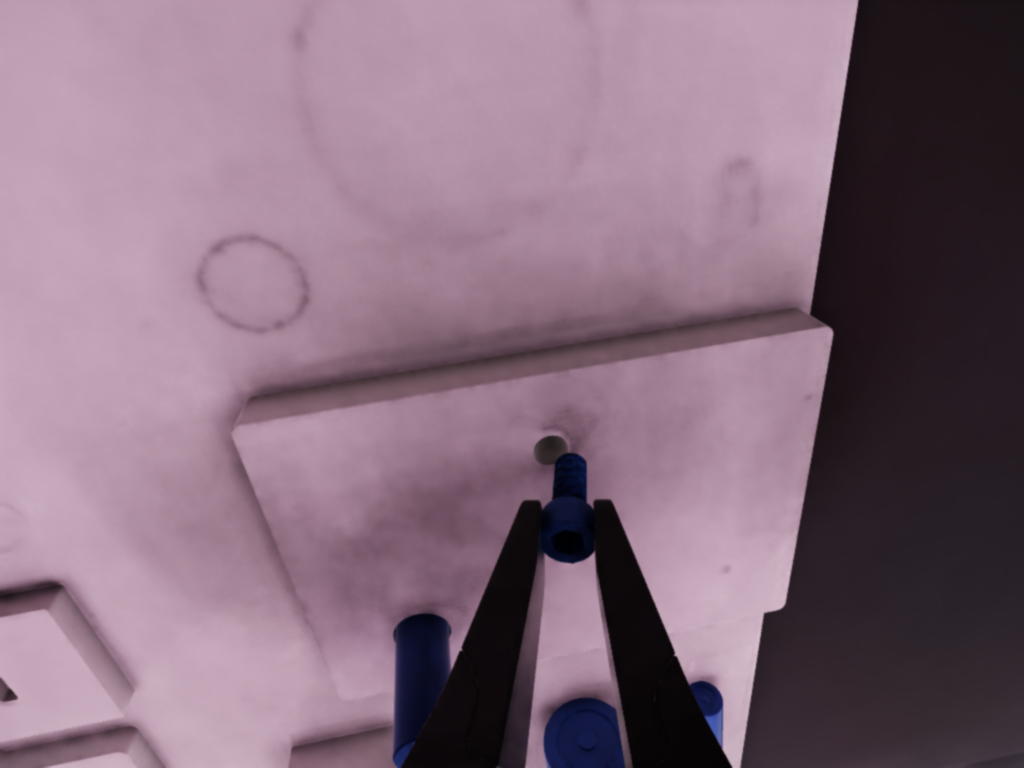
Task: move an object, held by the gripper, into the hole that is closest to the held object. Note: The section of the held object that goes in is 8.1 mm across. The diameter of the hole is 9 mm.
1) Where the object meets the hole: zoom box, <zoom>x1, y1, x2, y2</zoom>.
<zoom>500, 410, 660, 570</zoom>
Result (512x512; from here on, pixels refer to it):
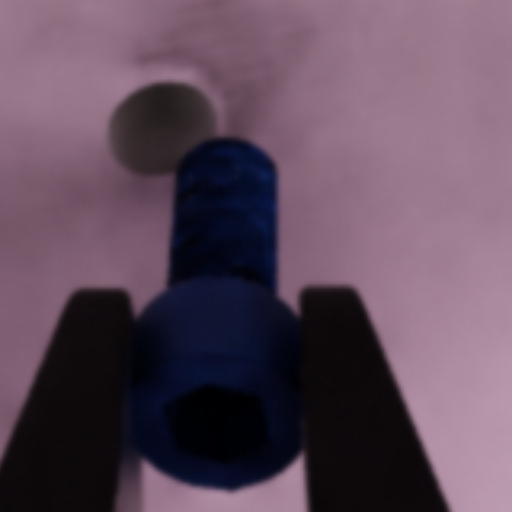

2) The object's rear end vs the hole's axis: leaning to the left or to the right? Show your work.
Leading end at (226, 174)
20 mm back along its center line: (219, 343)
If it were straight, that would be at (293, 339)
The difference has a component of 70.2 px to the left
At about 14.01 px/mm, that's 70.2 / 14.01 = 5.0 mm
Its rear end leans asin(5.0 / 20) = 14° that way, so its leading end points to the right
So: Left

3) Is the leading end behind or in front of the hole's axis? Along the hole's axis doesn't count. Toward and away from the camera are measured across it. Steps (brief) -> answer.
Leading end at (226, 174), hole at (162, 129)
Gap along the axis ≈ 3.6 mm
Pushed straight in, it lands at (215, 149)
Its miss has a component of 37.1 px away from the viewer
Scale that way ≈ 9.79 px/mm
Offset = 37.1 / 9.79 = 3.8 mm
So: Behind

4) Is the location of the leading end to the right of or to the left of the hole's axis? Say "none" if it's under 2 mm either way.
Right

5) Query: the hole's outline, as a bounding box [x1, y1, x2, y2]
[108, 83, 216, 175]

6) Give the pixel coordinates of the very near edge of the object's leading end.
(211, 134)

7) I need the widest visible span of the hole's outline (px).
111 px

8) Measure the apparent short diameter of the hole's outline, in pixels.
88 px
